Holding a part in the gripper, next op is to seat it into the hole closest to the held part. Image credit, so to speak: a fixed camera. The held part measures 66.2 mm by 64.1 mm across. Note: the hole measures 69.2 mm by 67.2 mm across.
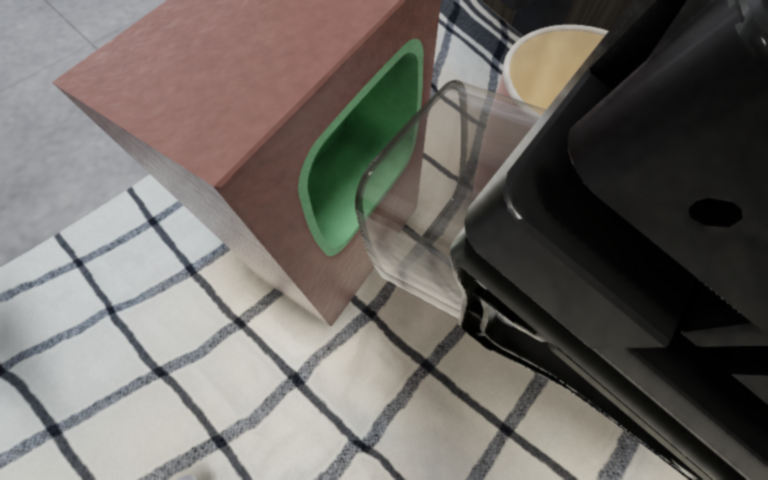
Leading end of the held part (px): [419, 187]
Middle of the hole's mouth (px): [371, 161]
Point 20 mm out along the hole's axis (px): [414, 184]
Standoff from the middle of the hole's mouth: 0.0225 m
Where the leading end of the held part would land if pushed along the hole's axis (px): [370, 161]
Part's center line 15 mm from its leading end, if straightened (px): [453, 206]
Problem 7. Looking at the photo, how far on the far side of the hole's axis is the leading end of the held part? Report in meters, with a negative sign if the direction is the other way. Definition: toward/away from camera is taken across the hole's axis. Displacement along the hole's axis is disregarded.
-0.0006
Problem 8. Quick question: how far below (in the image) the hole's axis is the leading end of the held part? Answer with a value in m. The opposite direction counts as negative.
0.0003
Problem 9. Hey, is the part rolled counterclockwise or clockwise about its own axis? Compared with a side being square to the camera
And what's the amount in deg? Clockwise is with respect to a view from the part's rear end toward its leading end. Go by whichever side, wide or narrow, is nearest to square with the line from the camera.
Clockwise, 34.4°
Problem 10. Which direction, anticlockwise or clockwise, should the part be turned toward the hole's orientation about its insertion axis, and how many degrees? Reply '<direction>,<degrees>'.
anticlockwise,2.5
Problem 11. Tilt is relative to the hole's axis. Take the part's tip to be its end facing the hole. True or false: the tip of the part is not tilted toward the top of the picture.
True
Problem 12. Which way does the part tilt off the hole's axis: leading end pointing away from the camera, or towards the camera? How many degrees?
Away, 11.8°
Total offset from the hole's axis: 0.0007 m
